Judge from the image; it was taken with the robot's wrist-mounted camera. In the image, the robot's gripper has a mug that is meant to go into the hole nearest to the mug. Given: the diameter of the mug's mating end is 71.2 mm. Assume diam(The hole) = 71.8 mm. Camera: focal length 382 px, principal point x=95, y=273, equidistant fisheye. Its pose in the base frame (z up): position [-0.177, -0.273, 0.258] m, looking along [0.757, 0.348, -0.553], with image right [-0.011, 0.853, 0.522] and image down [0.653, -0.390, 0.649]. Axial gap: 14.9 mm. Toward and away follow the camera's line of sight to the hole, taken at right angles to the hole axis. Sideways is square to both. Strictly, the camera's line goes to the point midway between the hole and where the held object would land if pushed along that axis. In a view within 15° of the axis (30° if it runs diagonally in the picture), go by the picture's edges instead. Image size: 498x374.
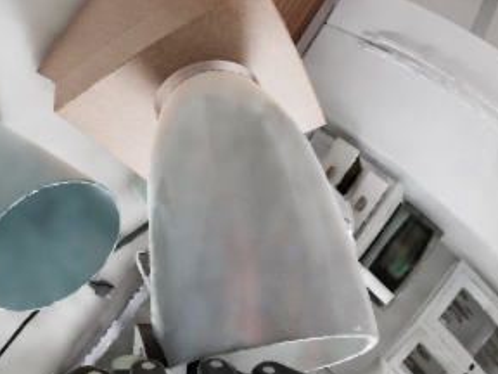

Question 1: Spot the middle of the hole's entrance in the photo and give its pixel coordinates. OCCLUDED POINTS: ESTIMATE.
x=209, y=105
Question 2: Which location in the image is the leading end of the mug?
x=213, y=110
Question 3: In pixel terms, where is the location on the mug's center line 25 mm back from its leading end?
x=222, y=140
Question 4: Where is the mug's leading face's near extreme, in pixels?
x=199, y=71
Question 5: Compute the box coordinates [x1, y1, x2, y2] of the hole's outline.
[153, 60, 262, 142]
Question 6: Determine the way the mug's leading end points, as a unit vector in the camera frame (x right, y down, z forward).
[-0.02, -0.92, 0.40]
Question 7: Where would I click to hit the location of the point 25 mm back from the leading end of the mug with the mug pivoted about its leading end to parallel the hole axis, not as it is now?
x=223, y=140
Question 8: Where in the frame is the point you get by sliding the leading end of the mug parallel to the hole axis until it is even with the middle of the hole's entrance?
x=207, y=94
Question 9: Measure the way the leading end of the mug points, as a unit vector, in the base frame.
[-0.29, 0.48, -0.82]
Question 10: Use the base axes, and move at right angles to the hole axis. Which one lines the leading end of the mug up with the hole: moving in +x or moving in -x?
+x
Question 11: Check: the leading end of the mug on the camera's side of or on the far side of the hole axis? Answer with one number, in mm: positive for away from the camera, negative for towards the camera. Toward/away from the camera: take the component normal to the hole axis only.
-9.5
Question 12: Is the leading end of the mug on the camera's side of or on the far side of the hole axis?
Camera's side
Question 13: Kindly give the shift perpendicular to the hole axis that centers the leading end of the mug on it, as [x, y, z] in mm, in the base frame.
[8.7, 4.0, -0.8]
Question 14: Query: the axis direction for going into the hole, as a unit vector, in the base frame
[-0.29, 0.47, -0.84]
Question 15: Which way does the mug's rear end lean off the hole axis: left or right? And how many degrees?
Left, 1°
